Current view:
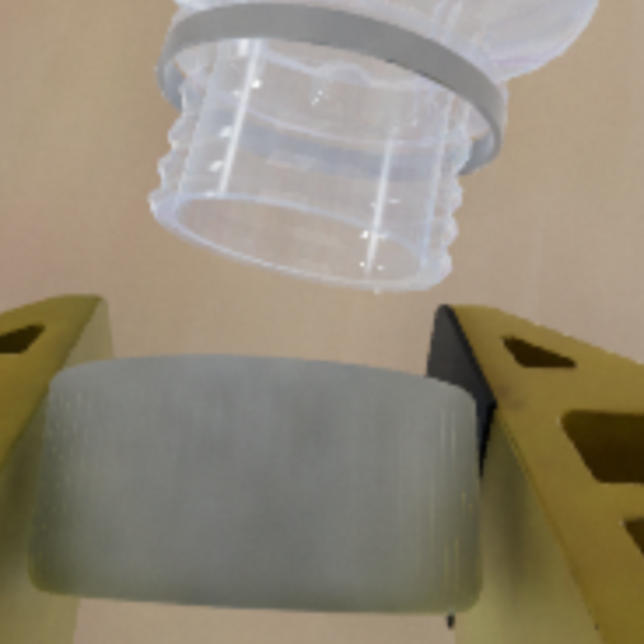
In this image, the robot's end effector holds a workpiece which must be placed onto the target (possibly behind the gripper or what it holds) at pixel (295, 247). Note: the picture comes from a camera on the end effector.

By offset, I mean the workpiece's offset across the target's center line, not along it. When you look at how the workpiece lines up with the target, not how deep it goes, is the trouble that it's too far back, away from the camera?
No
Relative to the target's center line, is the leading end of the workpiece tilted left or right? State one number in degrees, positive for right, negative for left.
-10
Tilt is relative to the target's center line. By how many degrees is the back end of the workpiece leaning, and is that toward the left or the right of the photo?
10°, toward the right.
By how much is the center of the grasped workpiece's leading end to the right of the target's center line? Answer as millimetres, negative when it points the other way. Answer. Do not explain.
+0.1
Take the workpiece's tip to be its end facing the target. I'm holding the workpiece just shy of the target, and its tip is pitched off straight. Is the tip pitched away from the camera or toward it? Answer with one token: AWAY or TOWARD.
AWAY
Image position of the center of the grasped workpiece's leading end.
(262, 397)
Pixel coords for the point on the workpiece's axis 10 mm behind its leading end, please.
(256, 531)
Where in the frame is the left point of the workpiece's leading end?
(53, 385)
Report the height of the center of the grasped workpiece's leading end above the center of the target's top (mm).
13.7 mm
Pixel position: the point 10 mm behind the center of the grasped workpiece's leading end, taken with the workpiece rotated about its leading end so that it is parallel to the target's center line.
(233, 528)
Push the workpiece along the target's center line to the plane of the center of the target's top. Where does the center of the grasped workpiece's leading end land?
(297, 239)
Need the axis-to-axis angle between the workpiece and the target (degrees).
11 degrees
